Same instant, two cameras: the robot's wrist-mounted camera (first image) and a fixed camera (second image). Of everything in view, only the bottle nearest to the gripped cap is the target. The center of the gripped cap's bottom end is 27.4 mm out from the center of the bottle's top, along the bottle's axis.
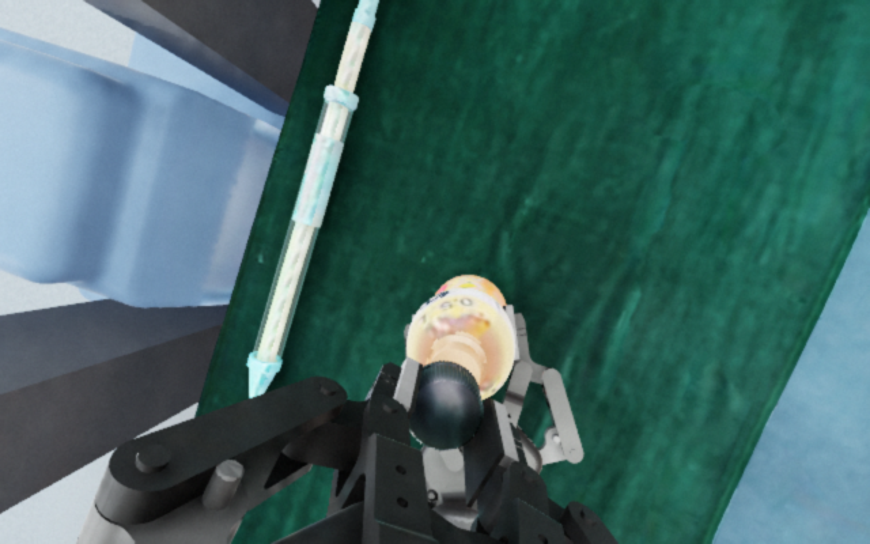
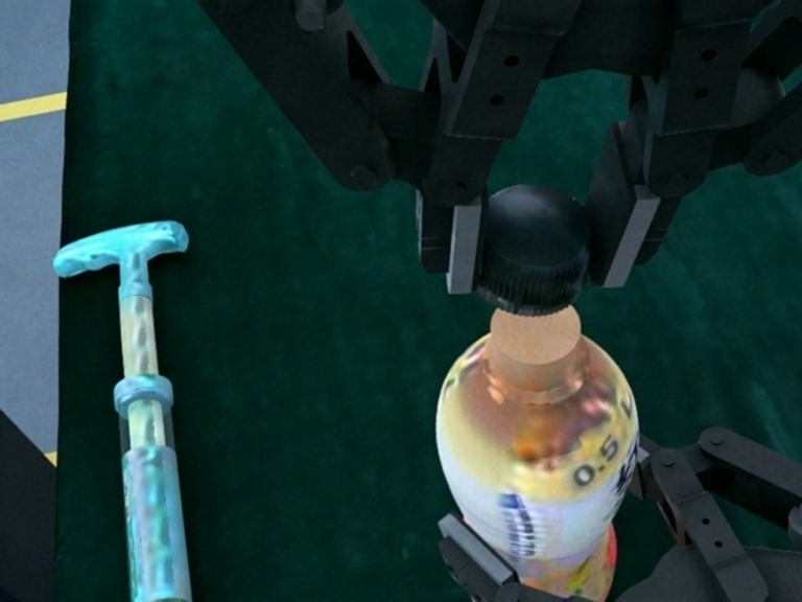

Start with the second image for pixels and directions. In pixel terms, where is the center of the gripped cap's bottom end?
(527,269)

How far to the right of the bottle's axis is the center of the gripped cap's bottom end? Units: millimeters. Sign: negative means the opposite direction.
-1.9

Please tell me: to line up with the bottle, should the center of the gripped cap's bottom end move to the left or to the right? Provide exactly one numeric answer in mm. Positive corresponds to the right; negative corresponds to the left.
1.9

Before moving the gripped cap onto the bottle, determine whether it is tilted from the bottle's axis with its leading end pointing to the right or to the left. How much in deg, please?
left, 7°

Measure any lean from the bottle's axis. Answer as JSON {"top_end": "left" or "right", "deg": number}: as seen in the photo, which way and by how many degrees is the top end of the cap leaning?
{"top_end": "right", "deg": 7}

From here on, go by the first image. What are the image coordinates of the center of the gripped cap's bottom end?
(443,396)

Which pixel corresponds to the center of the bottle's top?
(453,375)

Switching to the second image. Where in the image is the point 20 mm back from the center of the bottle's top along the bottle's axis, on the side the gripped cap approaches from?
(534,283)

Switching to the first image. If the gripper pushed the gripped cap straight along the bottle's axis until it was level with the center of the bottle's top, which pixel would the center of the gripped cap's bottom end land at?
(448,375)

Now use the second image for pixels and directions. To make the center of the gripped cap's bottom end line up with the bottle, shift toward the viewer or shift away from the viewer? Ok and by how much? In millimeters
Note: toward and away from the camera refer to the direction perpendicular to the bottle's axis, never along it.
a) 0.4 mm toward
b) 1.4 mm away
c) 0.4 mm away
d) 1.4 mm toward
b

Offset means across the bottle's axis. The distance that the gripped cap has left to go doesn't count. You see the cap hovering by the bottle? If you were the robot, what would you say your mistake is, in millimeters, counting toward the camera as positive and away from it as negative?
+1.4 mm

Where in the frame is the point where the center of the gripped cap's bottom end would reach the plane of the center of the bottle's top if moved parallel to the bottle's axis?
(528,330)

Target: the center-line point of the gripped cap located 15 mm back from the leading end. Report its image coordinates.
(534,229)

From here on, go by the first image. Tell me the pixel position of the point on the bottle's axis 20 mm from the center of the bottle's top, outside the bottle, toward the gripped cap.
(450,390)

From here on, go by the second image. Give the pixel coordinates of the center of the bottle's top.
(535,326)

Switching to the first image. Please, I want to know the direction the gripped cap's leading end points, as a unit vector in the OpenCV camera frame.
[-0.01, -0.12, 0.99]

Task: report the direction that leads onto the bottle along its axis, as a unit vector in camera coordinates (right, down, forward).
[0.12, -0.07, 0.99]

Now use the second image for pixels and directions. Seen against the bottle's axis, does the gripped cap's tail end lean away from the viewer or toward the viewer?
away

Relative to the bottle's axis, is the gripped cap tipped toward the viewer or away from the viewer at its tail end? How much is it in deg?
away, 2°

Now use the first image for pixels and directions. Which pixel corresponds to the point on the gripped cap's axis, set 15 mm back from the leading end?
(444,412)

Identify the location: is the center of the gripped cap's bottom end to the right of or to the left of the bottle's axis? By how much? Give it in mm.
left, 2.2 mm

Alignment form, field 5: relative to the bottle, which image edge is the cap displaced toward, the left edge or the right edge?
Left edge
